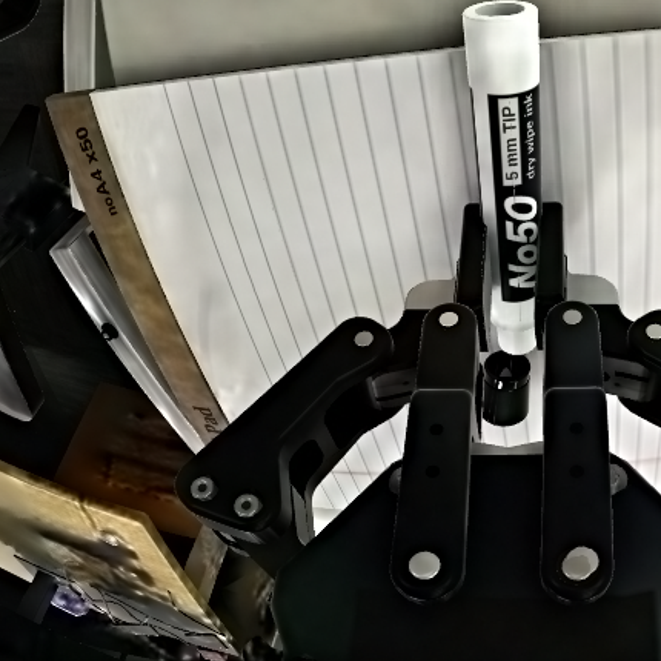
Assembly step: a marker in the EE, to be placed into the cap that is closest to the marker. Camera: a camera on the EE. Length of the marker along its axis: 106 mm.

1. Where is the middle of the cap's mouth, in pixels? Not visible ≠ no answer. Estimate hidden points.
(507, 365)
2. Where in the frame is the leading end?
(517, 341)
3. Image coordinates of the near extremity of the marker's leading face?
(516, 355)
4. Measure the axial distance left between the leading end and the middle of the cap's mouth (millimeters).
13 mm
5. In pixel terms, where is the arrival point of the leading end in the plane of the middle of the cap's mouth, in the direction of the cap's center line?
(515, 368)
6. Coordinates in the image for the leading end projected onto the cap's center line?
(509, 337)
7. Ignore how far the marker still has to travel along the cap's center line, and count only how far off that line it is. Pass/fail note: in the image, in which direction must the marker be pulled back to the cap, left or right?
Left
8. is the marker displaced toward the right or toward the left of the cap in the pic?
toward the right
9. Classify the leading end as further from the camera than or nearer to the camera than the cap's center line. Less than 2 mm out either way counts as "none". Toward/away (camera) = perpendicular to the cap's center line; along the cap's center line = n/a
none
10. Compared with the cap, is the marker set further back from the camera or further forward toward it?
Further forward
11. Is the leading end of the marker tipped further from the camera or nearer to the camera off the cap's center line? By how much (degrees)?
Further, 2°
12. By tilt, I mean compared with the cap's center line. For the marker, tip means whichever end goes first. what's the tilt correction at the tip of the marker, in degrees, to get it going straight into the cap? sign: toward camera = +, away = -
+2°
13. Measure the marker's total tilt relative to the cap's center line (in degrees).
6°
